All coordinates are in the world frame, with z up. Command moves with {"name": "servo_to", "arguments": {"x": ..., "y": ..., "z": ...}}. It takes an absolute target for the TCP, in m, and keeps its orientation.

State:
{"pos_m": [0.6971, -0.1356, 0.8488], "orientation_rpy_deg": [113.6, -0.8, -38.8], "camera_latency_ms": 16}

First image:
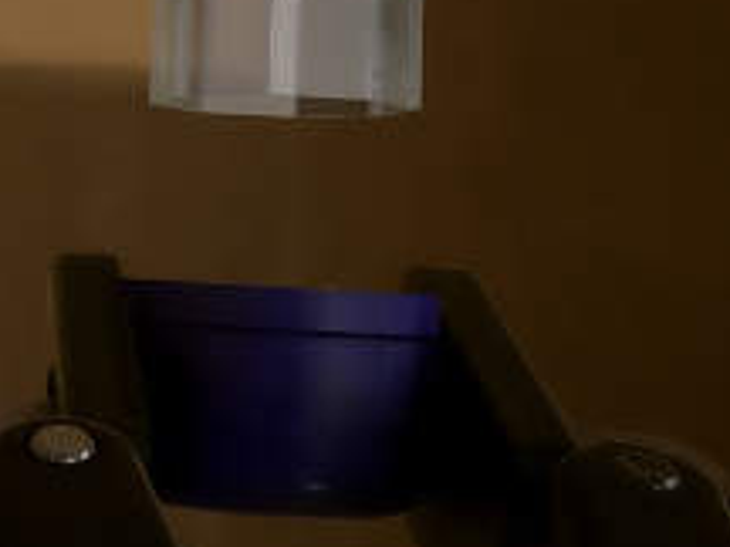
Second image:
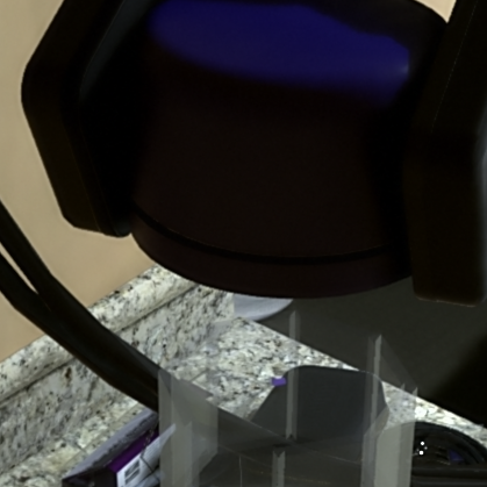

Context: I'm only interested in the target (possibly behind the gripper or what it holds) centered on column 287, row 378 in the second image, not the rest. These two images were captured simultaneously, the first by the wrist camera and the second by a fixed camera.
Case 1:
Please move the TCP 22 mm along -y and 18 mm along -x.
{"name": "servo_to", "arguments": {"x": 0.6791, "y": -0.1576, "z": 0.8488}}
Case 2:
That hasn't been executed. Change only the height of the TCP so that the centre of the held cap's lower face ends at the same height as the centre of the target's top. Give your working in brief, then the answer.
Now at [0.6971, -0.1356, 0.8488]
Move by [0.0000, 0.0000, -0.0173]
x: 0.6971 + 0.0000 = 0.6971
y: -0.1356 + 0.0000 = -0.1356
z: 0.8488 - 0.0173 = 0.8315
Answer: {"name": "servo_to", "arguments": {"x": 0.6971, "y": -0.1356, "z": 0.8315}}
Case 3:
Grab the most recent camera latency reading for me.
16 ms
